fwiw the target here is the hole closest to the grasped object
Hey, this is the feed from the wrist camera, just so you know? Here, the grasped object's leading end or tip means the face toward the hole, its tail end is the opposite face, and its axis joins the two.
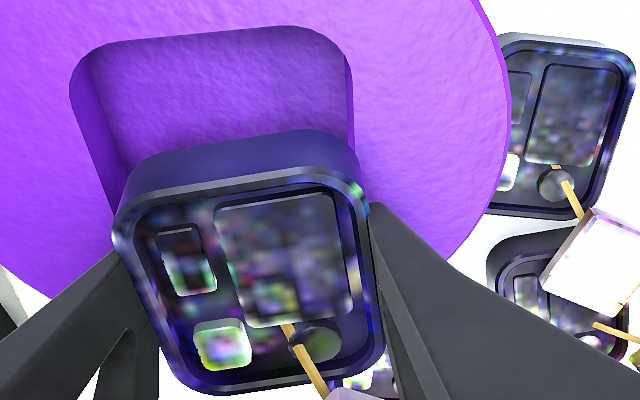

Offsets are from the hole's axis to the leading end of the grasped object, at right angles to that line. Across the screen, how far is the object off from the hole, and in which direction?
5.9 mm to the right

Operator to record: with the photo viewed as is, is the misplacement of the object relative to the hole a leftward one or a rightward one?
Rightward

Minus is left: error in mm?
5.9 mm

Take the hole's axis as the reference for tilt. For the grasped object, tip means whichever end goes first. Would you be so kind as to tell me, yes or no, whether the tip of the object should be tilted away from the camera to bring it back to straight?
No

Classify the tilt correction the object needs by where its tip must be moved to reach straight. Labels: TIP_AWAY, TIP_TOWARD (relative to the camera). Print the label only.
TIP_TOWARD

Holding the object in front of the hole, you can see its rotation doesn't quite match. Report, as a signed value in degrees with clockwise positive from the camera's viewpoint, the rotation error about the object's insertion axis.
-4 degrees

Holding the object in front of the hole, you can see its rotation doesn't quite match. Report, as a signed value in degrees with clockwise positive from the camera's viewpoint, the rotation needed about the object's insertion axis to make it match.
+4 degrees

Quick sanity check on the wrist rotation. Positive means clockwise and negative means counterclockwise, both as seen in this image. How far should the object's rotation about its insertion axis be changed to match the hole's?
4°

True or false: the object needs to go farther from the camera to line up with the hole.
False

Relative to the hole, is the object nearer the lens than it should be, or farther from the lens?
Farther

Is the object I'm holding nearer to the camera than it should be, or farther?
It's farther than it should be.
